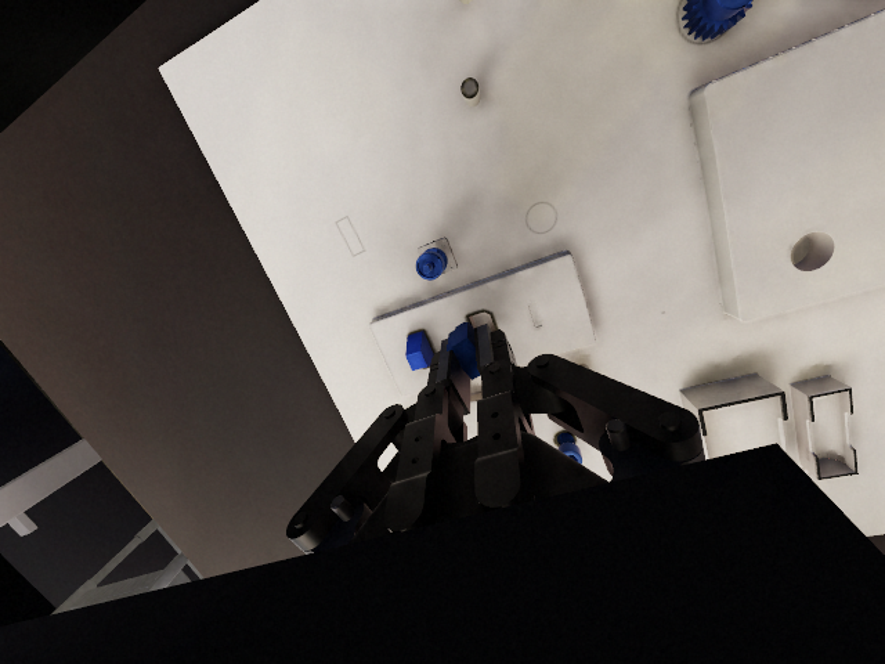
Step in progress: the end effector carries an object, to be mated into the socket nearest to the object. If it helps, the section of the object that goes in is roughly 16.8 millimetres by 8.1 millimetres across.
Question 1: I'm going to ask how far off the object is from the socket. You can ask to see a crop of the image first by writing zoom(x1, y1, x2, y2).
zoom(390, 260, 530, 400)
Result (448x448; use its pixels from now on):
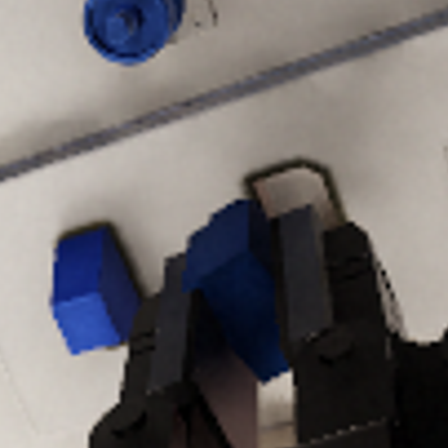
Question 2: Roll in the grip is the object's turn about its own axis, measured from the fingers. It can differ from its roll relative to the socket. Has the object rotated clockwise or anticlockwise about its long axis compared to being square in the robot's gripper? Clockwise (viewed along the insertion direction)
Anticlockwise
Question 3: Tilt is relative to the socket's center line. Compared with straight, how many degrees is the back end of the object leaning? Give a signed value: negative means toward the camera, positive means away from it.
+6°
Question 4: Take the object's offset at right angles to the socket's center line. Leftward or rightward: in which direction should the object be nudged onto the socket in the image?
Rightward
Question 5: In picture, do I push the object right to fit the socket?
Yes
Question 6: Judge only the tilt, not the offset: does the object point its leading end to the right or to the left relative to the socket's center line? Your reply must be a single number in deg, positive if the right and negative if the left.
-5
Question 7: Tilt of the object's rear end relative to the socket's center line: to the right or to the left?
Right
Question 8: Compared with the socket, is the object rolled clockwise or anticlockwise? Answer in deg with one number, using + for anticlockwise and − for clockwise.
16
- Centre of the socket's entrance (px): (303, 224)
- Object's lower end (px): (257, 239)
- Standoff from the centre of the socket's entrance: 0.0059 m
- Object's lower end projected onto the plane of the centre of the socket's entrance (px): (260, 227)
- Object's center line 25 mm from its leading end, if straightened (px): (244, 299)
